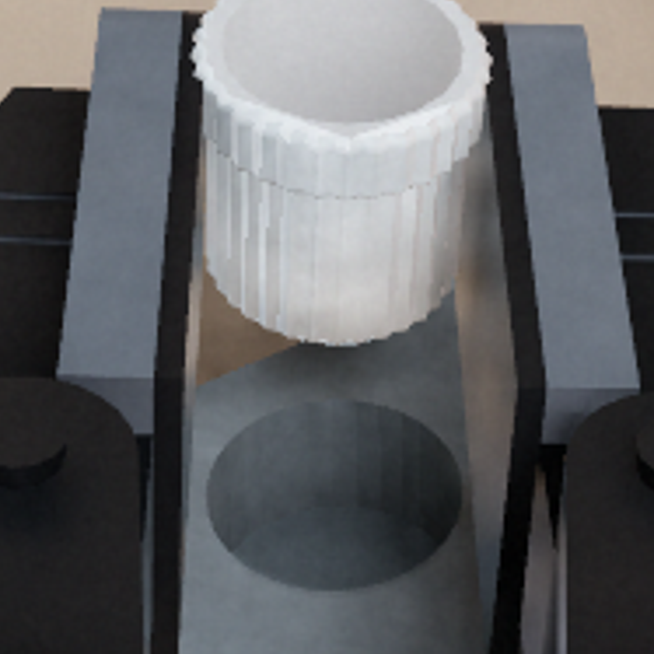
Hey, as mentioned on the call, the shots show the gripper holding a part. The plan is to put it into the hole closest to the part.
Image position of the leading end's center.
[330, 268]

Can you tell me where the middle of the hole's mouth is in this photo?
[333, 492]

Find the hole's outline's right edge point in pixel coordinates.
[463, 487]

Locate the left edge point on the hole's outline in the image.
[203, 498]

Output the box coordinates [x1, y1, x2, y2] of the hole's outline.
[206, 400, 462, 590]

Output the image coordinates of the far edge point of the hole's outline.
[330, 399]

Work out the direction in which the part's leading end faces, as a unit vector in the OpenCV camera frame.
[-0.10, 0.78, 0.62]

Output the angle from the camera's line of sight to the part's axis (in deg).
48°

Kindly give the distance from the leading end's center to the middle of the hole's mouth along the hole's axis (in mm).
18.9 mm

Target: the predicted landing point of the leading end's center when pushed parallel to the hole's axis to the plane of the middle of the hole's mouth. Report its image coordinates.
[337, 473]

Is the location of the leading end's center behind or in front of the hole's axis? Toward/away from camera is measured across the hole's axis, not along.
Behind

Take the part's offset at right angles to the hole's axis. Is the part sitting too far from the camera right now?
Yes

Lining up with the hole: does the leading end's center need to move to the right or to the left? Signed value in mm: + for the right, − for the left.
-0.3

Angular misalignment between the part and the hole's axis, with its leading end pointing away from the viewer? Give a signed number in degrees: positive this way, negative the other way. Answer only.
-1

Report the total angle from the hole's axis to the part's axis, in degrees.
4°
